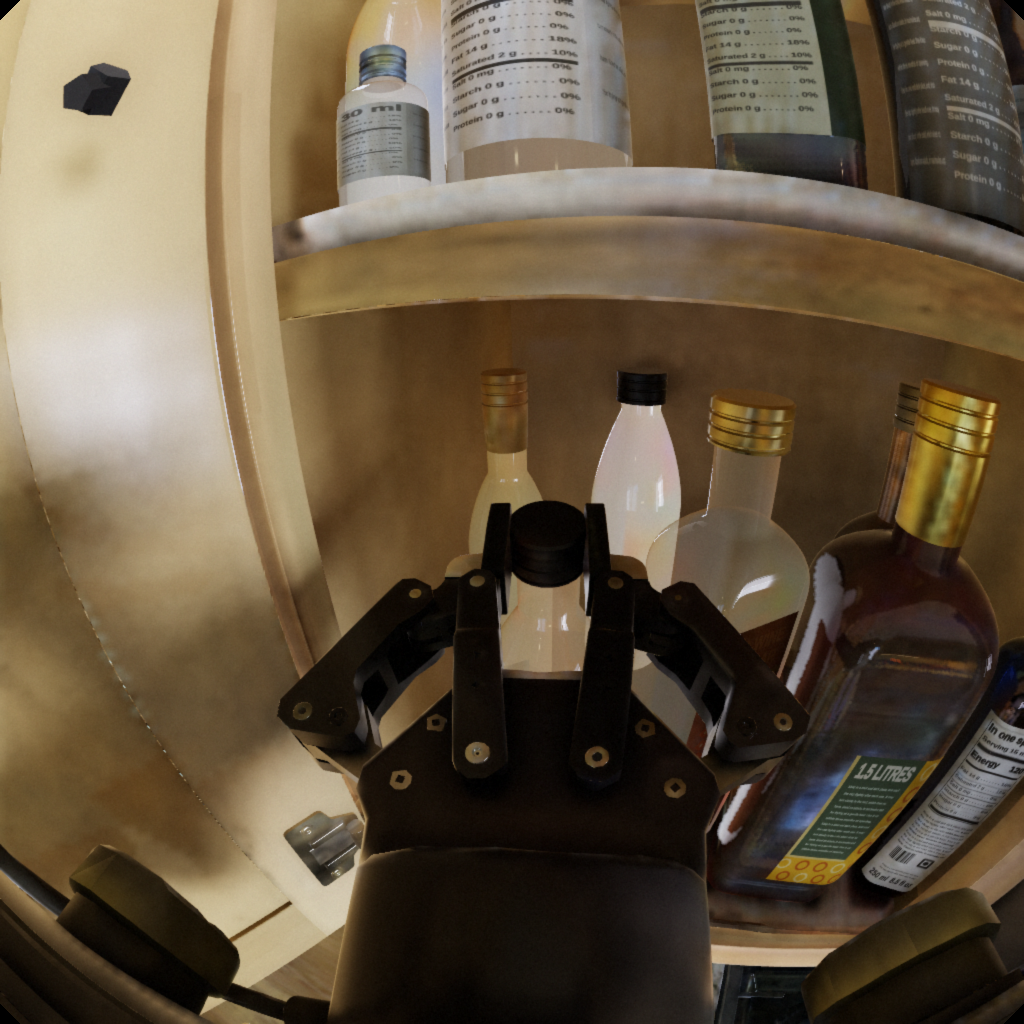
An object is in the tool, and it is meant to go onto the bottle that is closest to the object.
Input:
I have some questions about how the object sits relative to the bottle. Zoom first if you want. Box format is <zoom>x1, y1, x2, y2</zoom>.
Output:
<zoom>470, 510, 600, 640</zoom>
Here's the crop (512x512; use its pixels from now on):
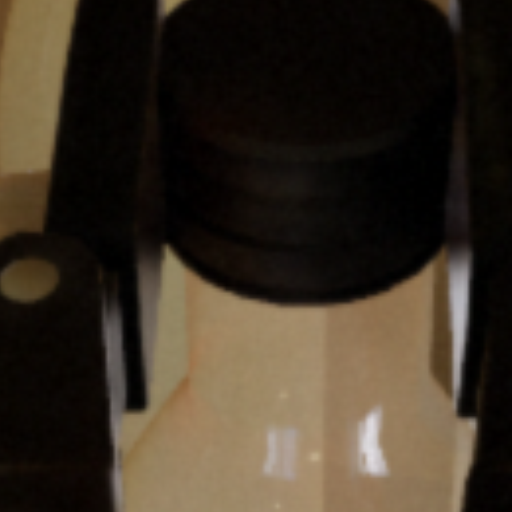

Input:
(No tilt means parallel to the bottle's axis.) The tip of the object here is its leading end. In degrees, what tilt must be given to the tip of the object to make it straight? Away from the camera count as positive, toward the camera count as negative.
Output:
-11.4°

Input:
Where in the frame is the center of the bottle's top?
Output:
(309, 242)

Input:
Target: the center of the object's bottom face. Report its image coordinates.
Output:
(306, 201)

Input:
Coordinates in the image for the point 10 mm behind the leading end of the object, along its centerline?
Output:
(306, 122)

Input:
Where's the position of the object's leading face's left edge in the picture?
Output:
(155, 201)

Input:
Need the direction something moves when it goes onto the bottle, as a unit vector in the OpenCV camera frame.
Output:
[0.04, 0.91, 0.42]

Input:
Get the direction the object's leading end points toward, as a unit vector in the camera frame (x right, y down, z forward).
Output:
[0.05, 0.81, 0.59]

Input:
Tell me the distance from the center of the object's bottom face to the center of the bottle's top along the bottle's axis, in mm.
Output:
5.0

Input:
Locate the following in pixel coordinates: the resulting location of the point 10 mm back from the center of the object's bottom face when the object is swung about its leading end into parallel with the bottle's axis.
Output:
(306, 111)

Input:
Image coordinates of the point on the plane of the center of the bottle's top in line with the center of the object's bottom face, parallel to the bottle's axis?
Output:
(306, 244)
